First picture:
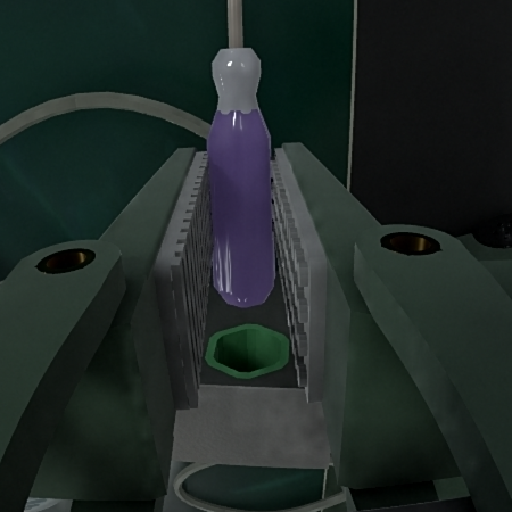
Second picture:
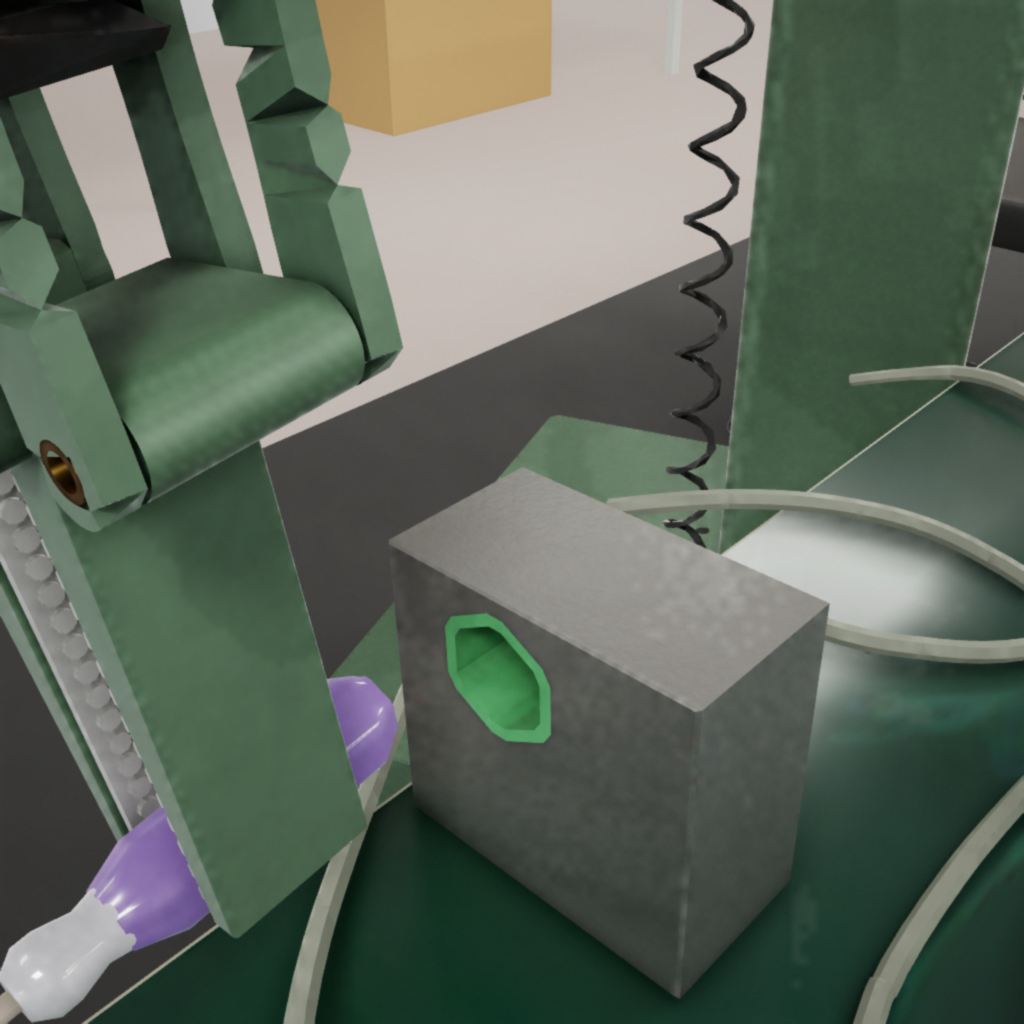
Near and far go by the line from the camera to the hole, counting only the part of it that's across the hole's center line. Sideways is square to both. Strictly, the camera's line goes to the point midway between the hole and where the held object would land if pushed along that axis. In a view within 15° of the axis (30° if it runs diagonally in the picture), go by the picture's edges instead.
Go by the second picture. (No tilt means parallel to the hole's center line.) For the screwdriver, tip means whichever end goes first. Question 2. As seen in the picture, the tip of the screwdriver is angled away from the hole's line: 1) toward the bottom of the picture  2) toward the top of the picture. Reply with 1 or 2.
2
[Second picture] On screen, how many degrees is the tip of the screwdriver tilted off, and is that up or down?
6°, up
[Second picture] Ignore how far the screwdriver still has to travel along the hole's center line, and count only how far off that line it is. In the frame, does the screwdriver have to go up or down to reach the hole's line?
It has to go down in the frame.
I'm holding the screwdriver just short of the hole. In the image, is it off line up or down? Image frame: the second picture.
up
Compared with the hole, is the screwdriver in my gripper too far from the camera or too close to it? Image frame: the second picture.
It's too close to the camera.
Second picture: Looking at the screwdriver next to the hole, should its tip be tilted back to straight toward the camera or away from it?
Its tip should be tilted back away from the camera.
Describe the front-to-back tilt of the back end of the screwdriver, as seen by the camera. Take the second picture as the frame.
Leaning away from the camera
